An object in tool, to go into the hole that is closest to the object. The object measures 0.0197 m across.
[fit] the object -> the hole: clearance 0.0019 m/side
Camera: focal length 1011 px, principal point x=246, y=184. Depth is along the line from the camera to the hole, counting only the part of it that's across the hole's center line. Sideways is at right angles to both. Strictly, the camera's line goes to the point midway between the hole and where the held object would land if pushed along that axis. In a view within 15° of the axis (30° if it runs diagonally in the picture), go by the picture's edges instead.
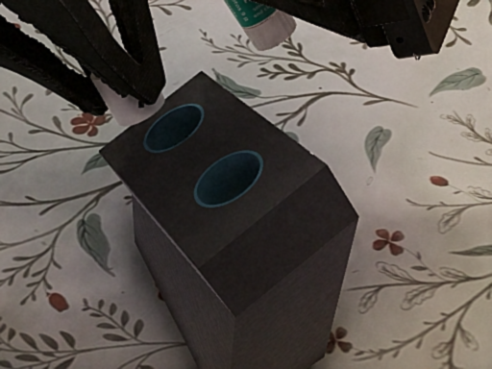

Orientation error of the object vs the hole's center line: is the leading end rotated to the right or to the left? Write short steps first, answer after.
Leading end at x=141, y=110
10 mm back along its center line: x=128, y=88
If it were straight, that would be at x=126, y=90
The difference has a component of 2.9 px to the right
At about 2.77 px/mm, that's 2.9 / 2.77 = 1.0 mm
Its back end leans asin(1.0 / 10) = 6° that way, so its leading end points to the left
Answer: Left

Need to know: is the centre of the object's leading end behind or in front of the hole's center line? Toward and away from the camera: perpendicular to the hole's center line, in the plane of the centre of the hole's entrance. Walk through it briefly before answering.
Leading end at x=141, y=110, hole at x=173, y=127
Gap along the axis ≈ 10.1 mm
Pushed straight in, it lands at x=155, y=130
Its miss has a component of 8.3 px away from the viewer
Scale that way ≈ 1.29 px/mm
Offset = 8.3 / 1.29 = 6.4 mm
Answer: Behind

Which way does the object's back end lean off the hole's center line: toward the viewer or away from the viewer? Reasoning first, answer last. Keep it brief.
Leading end at x=141, y=110
10 mm back along its center line: x=128, y=88
If it were straight, that would be at x=126, y=90
The difference has a component of 1.2 px away from the viewer
At about 1.2 px/mm, that's 1.2 / 1.2 = 1.0 mm
Its back end leans asin(1.0 / 10) = 6° that way, so its leading end points toward the viewer
Answer: Away
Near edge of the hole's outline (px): x=182, y=140
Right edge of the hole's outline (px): x=199, y=109
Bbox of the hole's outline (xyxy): [146, 105, 201, 150]
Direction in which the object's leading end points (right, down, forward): [0.42, 0.78, 0.46]
